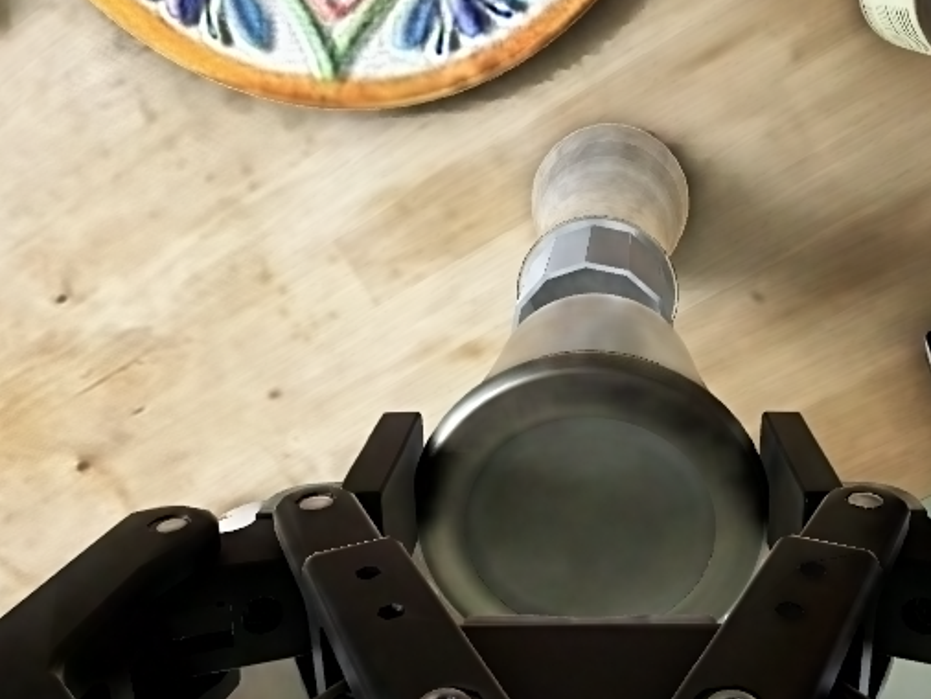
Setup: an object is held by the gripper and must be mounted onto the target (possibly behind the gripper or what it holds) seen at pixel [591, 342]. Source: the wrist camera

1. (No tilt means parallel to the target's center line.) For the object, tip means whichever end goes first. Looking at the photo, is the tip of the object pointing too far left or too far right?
It's pointing too far left.
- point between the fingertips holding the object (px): x=590, y=448
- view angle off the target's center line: 20°
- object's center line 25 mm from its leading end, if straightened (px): x=590, y=434
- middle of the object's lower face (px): x=595, y=389
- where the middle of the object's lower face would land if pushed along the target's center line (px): x=598, y=356

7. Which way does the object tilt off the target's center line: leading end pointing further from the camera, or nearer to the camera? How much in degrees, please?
1° nearer

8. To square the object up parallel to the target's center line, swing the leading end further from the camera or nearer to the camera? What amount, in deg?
1° further
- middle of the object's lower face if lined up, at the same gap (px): x=587, y=373

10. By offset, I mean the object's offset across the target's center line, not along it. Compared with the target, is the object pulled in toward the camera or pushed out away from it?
Pushed out

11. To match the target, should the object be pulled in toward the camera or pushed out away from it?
Pulled in
